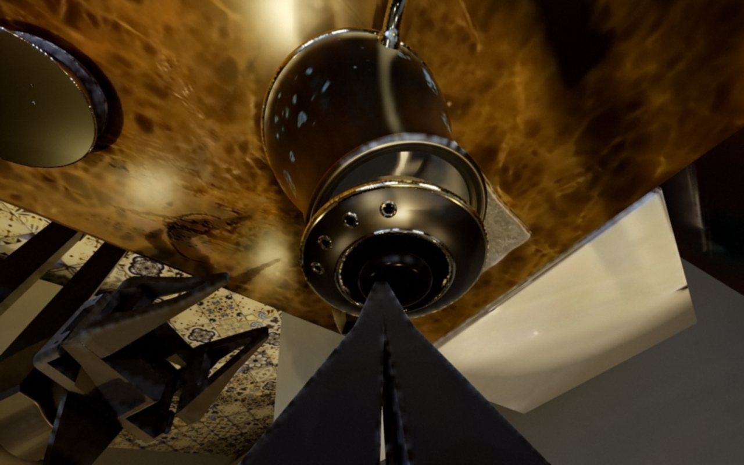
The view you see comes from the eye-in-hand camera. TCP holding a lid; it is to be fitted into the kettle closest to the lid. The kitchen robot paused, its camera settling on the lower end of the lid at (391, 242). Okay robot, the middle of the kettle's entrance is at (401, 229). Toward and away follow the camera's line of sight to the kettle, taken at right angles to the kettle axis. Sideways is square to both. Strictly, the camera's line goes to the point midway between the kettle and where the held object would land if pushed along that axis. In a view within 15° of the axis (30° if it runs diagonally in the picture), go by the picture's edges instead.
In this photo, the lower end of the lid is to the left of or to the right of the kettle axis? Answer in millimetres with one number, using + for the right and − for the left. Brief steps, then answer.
Leading end at (391, 242), kettle at (401, 229)
Gap along the axis ≈ 7.7 mm
Pushed straight in, it lands at (387, 232)
Its miss has a component of 13.8 px to the left
Scale that way ≈ 2.04 px/mm
Offset = 13.8 / 2.04 = 6.8 mm
Answer: -6.8
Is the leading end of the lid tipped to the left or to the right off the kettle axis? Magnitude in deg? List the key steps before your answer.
Leading end at (391, 242)
20 mm back along its center line: (394, 273)
If it were straight, that would be at (403, 272)
The difference has a component of 8.7 px to the left
At about 2.42 px/mm, that's 8.7 / 2.42 = 3.6 mm
Its back end leans asin(3.6 / 20) = 10° that way, so its leading end points to the right
Answer: 10° right
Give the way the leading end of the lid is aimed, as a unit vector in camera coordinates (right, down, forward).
[-0.01, -0.62, 0.79]
